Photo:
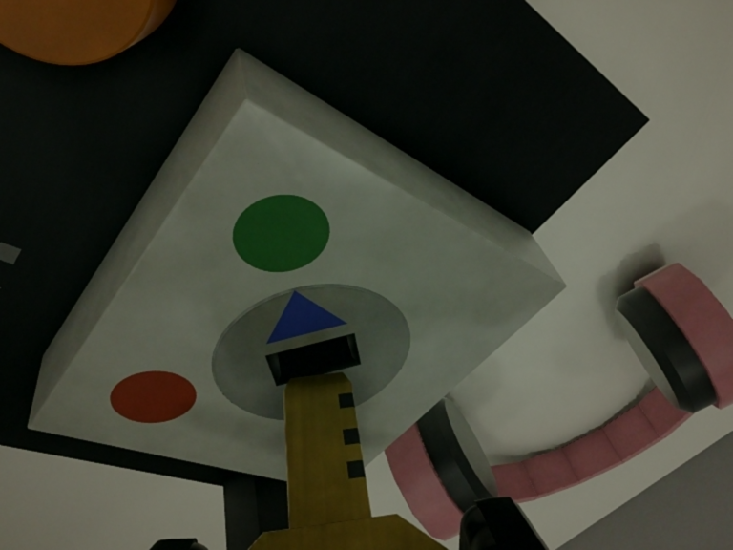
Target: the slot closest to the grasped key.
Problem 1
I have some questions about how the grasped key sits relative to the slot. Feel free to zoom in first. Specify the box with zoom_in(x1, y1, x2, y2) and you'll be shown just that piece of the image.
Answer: zoom_in(200, 270, 480, 550)
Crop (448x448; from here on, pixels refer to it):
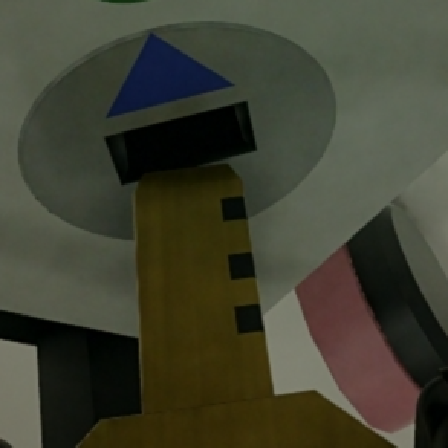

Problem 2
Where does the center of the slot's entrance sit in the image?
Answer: (182, 143)

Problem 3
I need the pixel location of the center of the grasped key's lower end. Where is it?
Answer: (186, 173)

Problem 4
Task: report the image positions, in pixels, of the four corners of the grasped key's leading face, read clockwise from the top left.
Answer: (136, 168), (233, 157), (234, 177), (140, 189)

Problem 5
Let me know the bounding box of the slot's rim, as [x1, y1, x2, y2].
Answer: [112, 106, 249, 179]

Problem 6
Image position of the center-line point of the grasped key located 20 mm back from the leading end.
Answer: (205, 369)

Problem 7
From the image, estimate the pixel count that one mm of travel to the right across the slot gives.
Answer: 10.8

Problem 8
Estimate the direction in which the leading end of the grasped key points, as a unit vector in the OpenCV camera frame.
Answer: [-0.14, -0.65, 0.75]

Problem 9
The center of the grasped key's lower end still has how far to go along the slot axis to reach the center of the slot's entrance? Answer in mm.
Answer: 1.4 mm

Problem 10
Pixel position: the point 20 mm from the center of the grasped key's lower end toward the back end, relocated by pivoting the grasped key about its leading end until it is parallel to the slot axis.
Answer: (226, 367)

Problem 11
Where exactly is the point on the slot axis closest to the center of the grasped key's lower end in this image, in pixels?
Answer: (185, 155)

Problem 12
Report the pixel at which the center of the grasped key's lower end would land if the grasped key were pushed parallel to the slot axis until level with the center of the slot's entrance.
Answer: (184, 161)

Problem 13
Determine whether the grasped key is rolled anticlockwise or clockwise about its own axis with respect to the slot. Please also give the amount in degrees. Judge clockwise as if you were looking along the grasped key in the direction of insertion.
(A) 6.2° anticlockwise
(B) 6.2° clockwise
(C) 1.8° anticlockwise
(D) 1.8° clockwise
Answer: B

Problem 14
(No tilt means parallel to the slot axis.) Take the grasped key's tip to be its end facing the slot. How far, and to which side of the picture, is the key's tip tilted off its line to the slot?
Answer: 4.8° to the right

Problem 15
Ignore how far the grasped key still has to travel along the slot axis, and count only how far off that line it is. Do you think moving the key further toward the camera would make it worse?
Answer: No

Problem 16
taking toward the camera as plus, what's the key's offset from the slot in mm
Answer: -2.6 mm
